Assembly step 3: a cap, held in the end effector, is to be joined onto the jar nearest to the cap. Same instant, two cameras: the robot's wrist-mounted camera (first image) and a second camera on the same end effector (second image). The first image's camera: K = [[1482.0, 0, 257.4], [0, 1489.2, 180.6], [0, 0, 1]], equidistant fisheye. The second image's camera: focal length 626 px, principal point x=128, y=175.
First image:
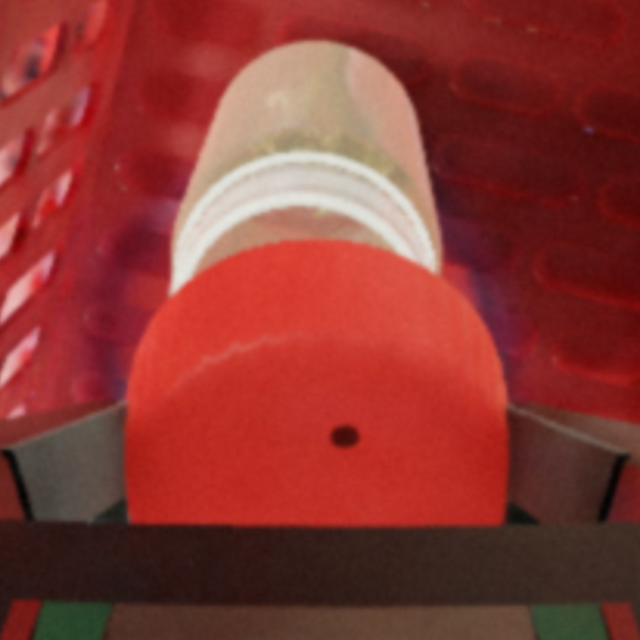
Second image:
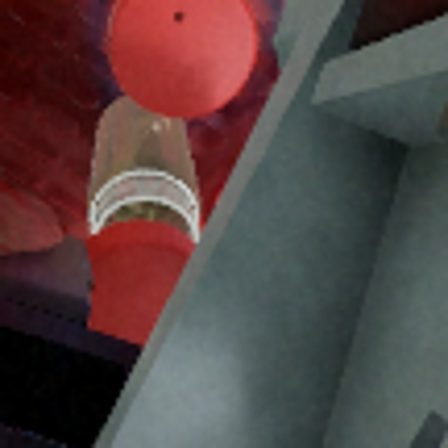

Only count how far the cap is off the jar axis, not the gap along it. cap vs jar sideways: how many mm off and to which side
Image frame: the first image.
2.5 mm, right
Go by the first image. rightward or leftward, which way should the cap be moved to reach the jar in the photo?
leftward
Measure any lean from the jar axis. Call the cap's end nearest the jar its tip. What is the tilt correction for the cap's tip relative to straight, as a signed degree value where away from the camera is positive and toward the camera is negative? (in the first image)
+12°
